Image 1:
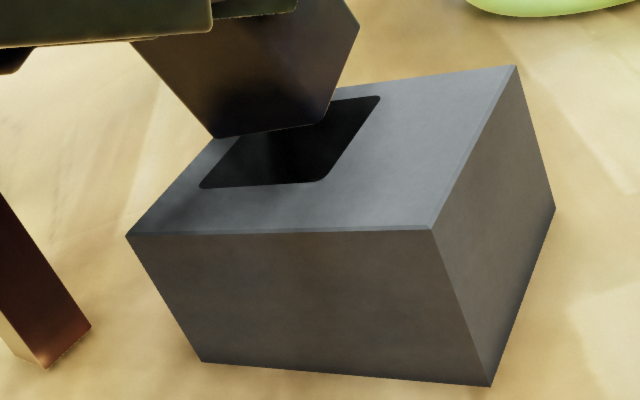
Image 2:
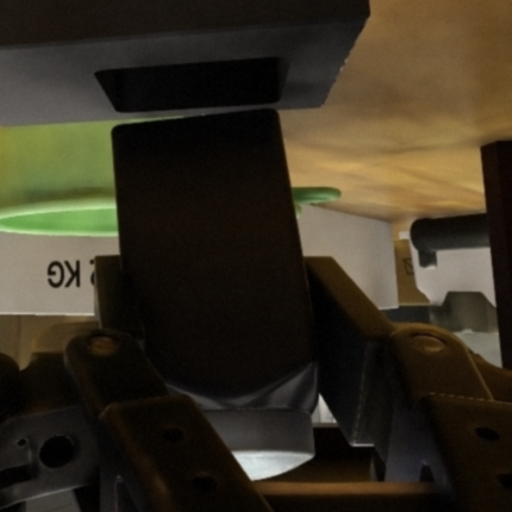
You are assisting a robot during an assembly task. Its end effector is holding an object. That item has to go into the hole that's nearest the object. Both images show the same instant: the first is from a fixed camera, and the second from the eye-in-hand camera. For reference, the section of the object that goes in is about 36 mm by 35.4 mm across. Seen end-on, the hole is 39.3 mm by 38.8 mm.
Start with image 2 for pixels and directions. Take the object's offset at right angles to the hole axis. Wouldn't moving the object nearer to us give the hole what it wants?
Yes
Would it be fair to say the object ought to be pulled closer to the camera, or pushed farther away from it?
pulled
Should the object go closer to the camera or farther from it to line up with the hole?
Closer
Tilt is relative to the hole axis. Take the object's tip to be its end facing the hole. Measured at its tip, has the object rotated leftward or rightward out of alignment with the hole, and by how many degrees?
Leftward, 2.6°
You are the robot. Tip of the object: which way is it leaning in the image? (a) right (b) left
b
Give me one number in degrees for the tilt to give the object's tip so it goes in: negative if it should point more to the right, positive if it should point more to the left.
-2.6°
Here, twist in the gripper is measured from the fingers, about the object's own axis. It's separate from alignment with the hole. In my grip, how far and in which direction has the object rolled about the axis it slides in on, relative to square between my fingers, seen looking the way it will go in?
11.4° counterclockwise
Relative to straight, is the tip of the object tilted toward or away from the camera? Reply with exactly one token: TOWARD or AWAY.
AWAY
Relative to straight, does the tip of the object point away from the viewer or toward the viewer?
away
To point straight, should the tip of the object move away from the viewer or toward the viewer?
toward
